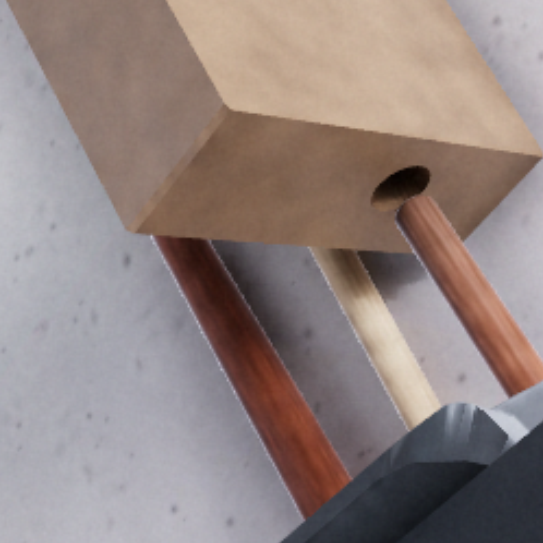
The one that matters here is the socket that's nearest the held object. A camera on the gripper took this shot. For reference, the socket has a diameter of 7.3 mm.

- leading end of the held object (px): (410, 205)
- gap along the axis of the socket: 2.5 mm

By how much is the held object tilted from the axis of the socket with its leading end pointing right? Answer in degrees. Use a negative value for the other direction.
-2

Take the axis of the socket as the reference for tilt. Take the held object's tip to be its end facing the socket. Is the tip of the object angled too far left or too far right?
Too far left
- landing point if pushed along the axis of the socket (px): (400, 188)
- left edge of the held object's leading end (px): (391, 217)

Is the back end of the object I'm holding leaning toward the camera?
No.
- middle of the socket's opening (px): (400, 188)
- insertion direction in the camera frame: [-0.47, -0.82, 0.34]
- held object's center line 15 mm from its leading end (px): (482, 315)
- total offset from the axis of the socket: 0.2 mm
